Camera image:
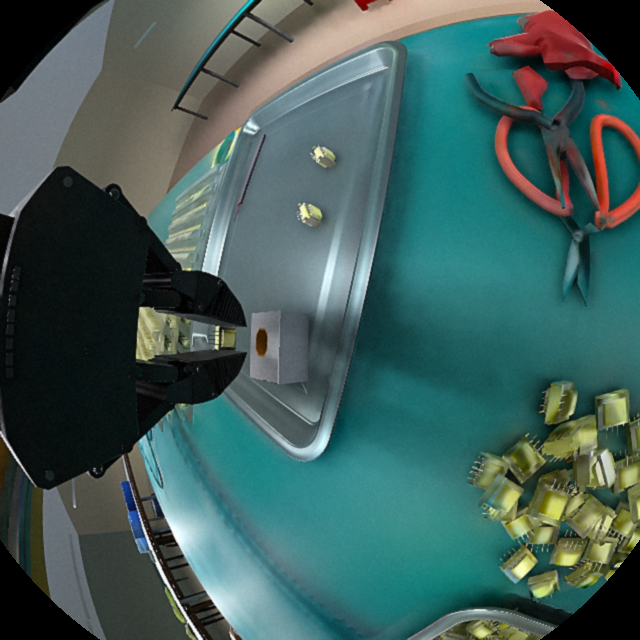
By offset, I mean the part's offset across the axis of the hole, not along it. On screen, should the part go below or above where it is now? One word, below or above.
below
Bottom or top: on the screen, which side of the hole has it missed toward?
top
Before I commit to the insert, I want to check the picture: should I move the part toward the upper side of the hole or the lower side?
Move it toward the lower side in the picture.
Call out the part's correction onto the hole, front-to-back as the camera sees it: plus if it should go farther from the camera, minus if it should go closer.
-7.0 mm
